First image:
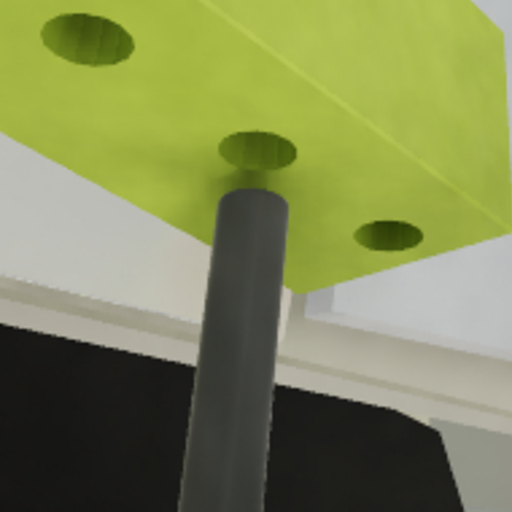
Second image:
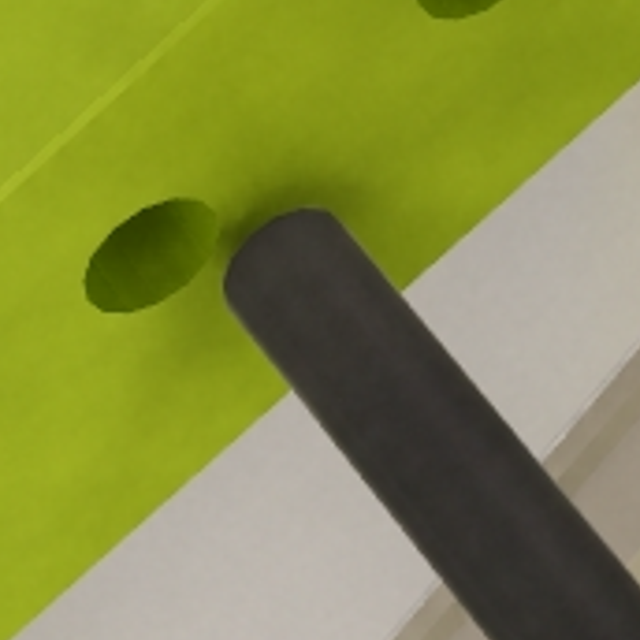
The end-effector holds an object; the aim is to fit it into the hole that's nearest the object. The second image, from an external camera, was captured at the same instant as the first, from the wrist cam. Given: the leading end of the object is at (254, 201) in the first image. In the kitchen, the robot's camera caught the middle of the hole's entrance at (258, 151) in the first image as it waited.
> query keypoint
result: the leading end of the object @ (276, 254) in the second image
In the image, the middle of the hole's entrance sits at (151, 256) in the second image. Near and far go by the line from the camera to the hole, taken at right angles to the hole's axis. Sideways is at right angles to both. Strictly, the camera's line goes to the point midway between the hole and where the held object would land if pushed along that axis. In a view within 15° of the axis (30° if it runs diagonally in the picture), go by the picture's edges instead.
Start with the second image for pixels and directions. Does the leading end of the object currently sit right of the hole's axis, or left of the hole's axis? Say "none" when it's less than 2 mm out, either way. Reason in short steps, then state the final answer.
Leading end at (276, 254), hole at (151, 256)
Gap along the axis ≈ 2.9 mm
Pushed straight in, it lands at (254, 225)
Its miss has a component of 101.3 px right
Scale that way ≈ 15.6 px/mm
Offset = 101.3 / 15.6 = 6.5 mm
Answer: right
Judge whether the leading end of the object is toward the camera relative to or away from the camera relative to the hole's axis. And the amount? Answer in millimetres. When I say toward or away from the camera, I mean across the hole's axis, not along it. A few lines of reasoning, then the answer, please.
The second image: leading end at (276, 254), hole at (151, 256)
The first image: leading end at (254, 201), hole at (258, 151)
Let g be the gap along the axis, d the offset away from the second image's camera, and s the offset to the right in the second image
s ≈ 6.5 mm
In the second image it looks 4.6 mm out along the axis: 0.82 g + 0.57 d - 0.01 s = 4.6
In the first image it looks 0.2 mm across the axis (right is positive): -0.84 d + 0.55 s = 0.2
Solving: g = 2.9 mm, d = 4.0 mm
Answer: away, 4.0 mm
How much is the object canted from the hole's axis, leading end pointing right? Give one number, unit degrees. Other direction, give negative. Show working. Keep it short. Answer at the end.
Leading end at (276, 254)
30 mm back along its center line: (541, 584)
If it were straight, that would be at (527, 588)
The difference has a component of 14.0 px right
At about 16.71 px/mm, that's 14.0 / 16.71 = 0.8 mm
Its tail end leans asin(0.8 / 30) = 2° that way, so its leading end points left
Answer: -2
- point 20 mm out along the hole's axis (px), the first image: (242, 305)
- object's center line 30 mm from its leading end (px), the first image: (227, 445)
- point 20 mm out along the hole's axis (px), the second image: (310, 475)
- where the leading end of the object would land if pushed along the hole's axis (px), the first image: (256, 181)
